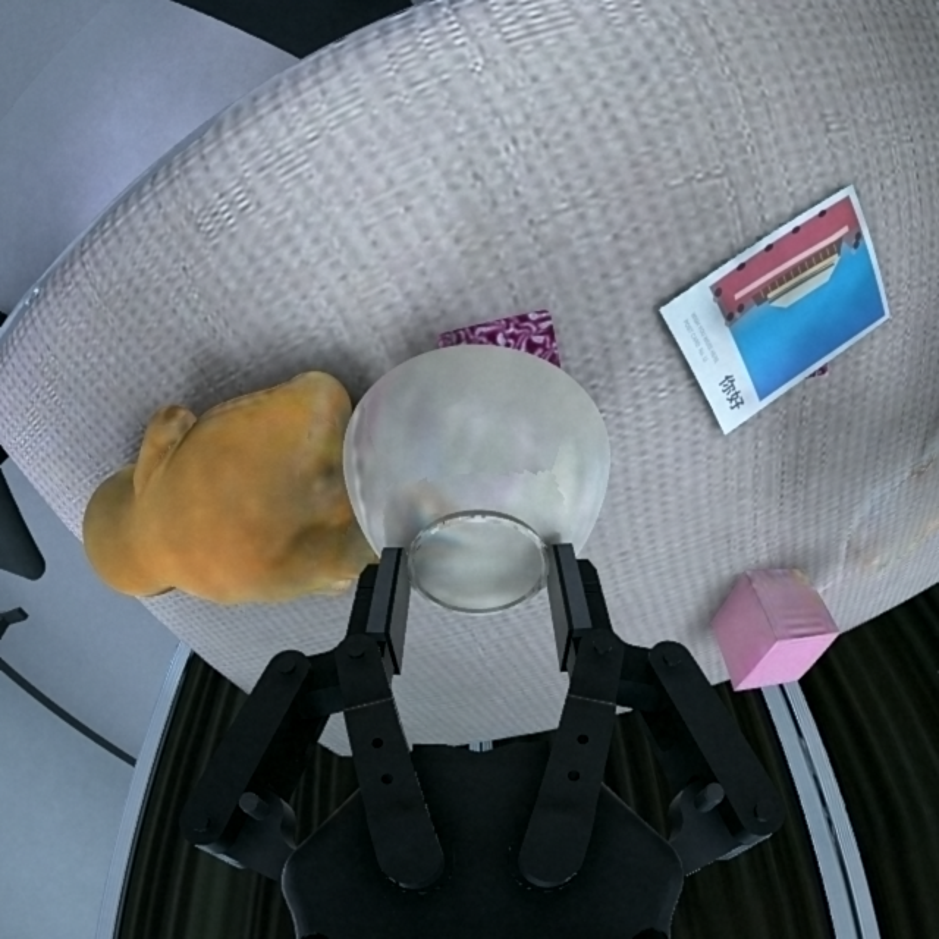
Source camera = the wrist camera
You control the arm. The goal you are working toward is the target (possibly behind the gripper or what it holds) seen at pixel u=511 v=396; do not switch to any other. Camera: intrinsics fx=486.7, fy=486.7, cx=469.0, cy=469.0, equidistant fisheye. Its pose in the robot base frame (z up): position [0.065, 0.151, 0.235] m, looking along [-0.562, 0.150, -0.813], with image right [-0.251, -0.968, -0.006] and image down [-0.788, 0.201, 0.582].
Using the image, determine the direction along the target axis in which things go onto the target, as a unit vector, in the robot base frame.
[0.00, 0.00, -1.00]

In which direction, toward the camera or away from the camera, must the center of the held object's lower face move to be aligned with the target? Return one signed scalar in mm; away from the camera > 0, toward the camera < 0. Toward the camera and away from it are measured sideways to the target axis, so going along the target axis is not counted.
-2

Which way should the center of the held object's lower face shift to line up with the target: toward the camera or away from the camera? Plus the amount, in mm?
toward, 2 mm

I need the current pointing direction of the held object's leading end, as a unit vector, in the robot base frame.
[-0.03, 0.01, -1.00]

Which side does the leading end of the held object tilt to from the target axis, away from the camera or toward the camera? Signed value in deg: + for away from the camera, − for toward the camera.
2

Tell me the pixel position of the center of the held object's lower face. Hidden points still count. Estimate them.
[476, 470]

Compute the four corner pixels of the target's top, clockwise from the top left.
[435, 334], [550, 308], [575, 451], [477, 472]

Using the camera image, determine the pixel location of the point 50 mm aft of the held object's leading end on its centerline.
[477, 550]

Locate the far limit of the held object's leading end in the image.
[486, 566]

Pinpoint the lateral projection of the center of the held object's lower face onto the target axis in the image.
[520, 462]

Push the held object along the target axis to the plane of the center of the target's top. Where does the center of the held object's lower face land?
[475, 403]

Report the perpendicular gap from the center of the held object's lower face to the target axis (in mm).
19 mm
